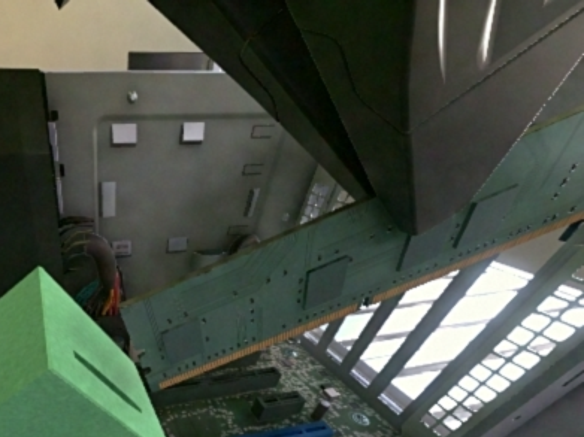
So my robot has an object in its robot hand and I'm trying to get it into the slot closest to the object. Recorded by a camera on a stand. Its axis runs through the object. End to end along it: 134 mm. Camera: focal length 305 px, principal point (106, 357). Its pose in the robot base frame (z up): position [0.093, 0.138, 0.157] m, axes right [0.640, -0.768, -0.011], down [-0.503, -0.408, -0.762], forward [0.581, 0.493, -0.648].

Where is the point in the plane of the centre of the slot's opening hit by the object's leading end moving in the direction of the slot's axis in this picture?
(103, 377)

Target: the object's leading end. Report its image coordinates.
(136, 355)

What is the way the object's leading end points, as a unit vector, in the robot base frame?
[-0.74, 0.59, -0.33]

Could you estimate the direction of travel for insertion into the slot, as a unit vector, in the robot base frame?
[-0.64, 0.51, -0.57]

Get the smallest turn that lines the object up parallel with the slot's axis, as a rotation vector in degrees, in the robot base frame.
[-10, -12, 0]

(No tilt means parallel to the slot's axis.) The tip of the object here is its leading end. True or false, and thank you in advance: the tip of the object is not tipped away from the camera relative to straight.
True

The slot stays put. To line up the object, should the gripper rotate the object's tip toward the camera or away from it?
Rotate the tip 11° away from the camera.

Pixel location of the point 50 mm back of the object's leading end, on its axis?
(331, 274)

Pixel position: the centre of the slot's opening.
(111, 386)

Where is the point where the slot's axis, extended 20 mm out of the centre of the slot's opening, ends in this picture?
(176, 343)
